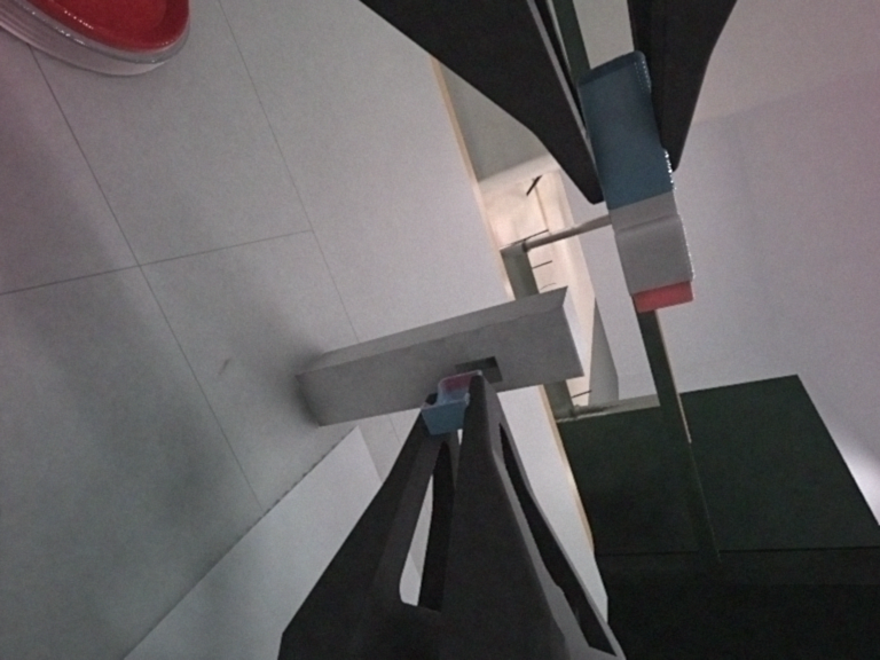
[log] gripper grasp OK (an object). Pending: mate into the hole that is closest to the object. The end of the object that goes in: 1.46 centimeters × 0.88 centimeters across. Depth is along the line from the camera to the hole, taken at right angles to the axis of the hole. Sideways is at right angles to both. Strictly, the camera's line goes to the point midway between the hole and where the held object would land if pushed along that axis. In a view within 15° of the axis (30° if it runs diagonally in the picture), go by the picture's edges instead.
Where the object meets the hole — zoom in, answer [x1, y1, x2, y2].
[410, 330, 550, 470]
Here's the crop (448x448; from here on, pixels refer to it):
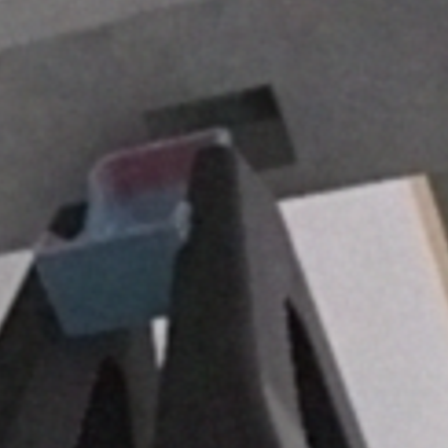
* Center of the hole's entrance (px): (219, 138)
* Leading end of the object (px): (177, 178)
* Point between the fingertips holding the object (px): (167, 203)
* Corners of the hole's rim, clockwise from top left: (139, 112), (270, 83), (300, 163), (170, 190)
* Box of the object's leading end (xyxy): [100, 124, 257, 230]
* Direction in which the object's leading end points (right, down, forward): [0.28, -0.30, 0.91]

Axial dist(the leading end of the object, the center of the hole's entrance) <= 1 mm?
No
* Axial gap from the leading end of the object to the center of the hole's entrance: 11 mm
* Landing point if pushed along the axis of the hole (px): (205, 130)

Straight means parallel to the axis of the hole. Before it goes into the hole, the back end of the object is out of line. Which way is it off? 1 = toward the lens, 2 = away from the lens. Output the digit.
1
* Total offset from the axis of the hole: 2 mm
